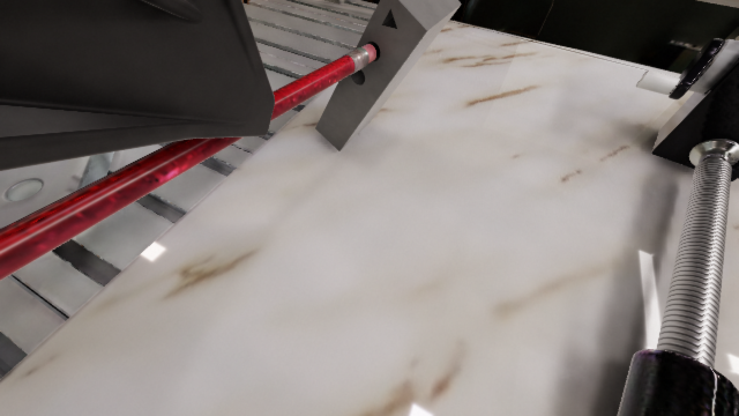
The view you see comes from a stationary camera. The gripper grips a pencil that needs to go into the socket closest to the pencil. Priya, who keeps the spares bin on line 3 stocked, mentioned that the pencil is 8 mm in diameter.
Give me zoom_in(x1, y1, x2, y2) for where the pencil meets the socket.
zoom_in(300, 10, 420, 130)
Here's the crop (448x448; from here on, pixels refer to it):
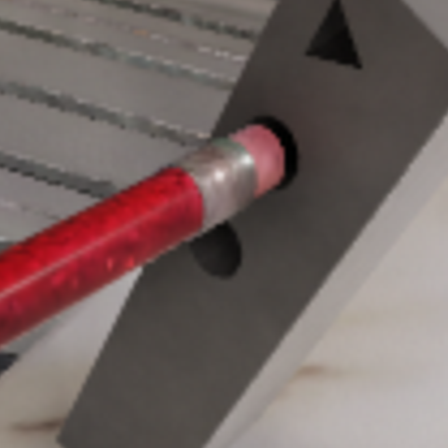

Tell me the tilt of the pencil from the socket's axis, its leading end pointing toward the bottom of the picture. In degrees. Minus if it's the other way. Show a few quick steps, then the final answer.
Leading end at (263, 156)
30 mm back along its center line: (120, 234)
If it were straight, that would be at (123, 254)
The difference has a component of 17.9 px toward the top of the picture
At about 10.19 px/mm, that's 17.9 / 10.19 = 1.8 mm
Its back end leans asin(1.8 / 30) = 3° that way, so its leading end points toward the bottom of the picture
Answer: 3

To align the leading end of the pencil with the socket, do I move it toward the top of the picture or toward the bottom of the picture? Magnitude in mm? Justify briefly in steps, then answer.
Leading end at (263, 156), socket at (268, 153)
Gap along the axis ≈ 0.9 mm
Pushed straight in, it lands at (267, 153)
Its miss has a component of 0.8 px toward the top of the picture
Scale that way ≈ 8.83 px/mm
Offset = 0.8 / 8.83 = 0.1 mm
Answer: down, 0.1 mm

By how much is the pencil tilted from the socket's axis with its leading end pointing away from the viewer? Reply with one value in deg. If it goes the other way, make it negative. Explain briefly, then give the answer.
Leading end at (263, 156)
30 mm back along its center line: (120, 234)
If it were straight, that would be at (123, 254)
The difference has a component of 7.1 px toward the viewer
At about 6.62 px/mm, that's 7.1 / 6.62 = 1.1 mm
Its back end leans asin(1.1 / 30) = 2° that way, so its leading end points away from the viewer
Answer: 2
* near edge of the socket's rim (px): (293, 136)
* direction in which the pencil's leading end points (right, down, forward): [0.52, -0.62, 0.59]
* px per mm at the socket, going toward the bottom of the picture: 8.8
